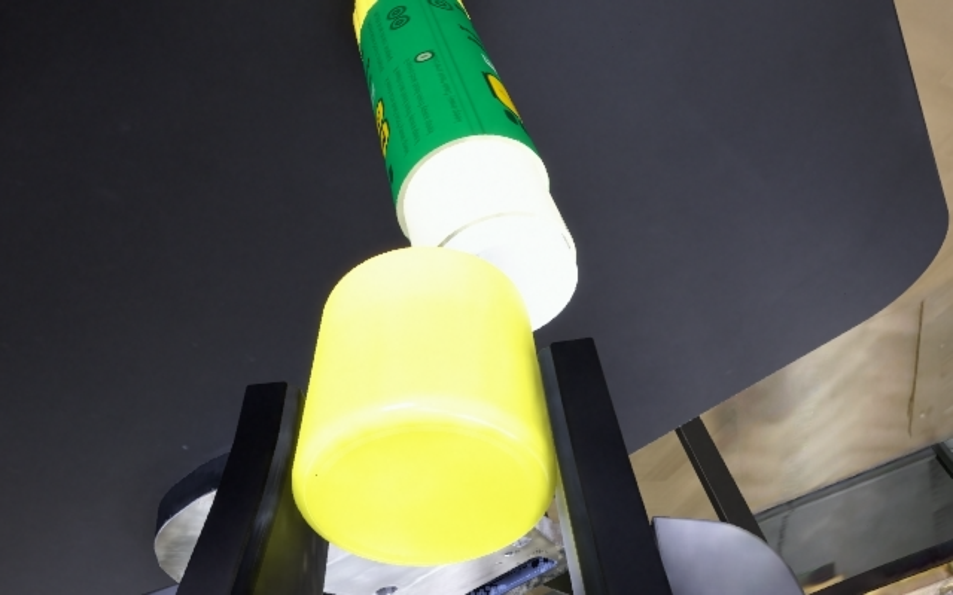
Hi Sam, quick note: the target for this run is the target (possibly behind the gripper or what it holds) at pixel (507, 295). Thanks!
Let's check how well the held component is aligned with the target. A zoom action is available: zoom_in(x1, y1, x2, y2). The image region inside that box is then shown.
zoom_in(170, 45, 720, 595)
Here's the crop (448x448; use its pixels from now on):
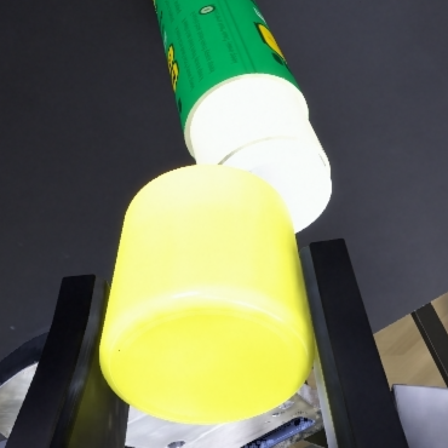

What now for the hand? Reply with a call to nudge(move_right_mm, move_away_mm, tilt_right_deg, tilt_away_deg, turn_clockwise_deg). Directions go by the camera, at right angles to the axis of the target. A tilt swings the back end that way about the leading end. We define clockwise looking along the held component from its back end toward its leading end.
nudge(13.7, 6.1, 8, 10, 0)
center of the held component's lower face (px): [209, 234]
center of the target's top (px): [274, 203]
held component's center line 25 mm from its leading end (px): [208, 345]
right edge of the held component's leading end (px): [291, 217]
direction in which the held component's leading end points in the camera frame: [-0.06, -0.61, 0.79]
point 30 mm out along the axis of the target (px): [320, 332]
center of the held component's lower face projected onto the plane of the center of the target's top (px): [202, 203]
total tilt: 13°
